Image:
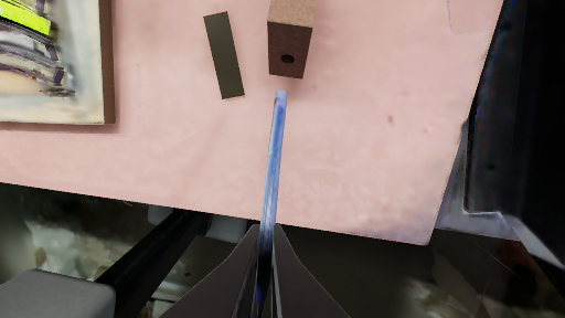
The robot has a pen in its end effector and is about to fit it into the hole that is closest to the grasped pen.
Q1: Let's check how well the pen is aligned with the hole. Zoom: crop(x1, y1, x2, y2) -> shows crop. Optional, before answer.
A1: crop(230, 20, 360, 150)
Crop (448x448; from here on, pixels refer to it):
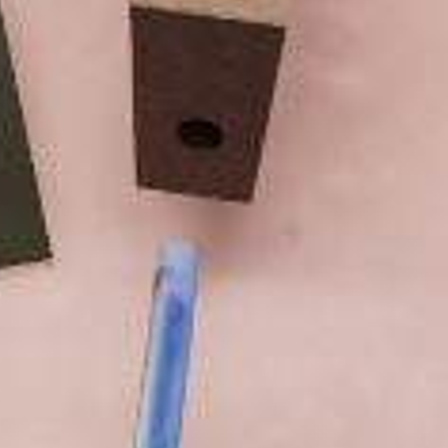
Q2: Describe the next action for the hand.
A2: Swing the pen's tail end 3° to the left and 4° away from the viewer, pivoting on its leading end. Move the pen 3.1 mm toward the viewer. Then push it straight in.
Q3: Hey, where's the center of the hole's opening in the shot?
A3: [199, 134]
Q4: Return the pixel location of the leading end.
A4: [178, 254]
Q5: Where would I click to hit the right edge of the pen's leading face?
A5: [199, 256]
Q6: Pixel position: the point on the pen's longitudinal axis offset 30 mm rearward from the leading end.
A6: [162, 410]
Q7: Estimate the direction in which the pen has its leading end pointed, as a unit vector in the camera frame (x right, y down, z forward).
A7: [0.08, -0.94, 0.34]
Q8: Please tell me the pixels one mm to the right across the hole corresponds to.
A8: 5.6
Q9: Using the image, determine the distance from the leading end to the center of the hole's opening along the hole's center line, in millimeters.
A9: 22.4 mm
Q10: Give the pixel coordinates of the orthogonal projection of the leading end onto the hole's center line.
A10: [182, 244]
